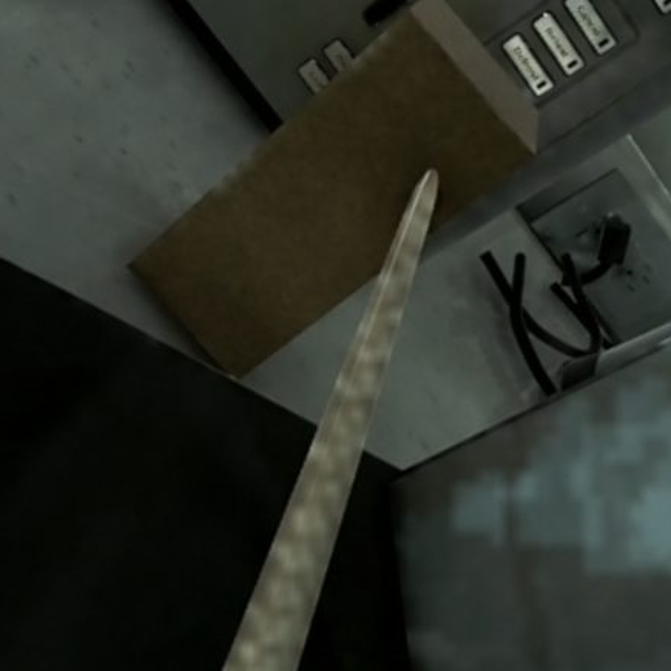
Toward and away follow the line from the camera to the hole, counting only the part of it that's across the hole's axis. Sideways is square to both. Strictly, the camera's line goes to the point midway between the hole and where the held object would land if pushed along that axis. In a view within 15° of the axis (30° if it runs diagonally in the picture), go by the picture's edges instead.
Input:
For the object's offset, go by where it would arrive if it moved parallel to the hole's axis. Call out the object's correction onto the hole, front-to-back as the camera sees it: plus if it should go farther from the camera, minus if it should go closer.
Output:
+8.9 mm
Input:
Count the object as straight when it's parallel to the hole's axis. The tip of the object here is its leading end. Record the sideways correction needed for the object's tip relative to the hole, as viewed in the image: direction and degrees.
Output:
Right, 1.5°
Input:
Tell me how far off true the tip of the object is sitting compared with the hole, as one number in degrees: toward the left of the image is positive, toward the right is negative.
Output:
1.5°
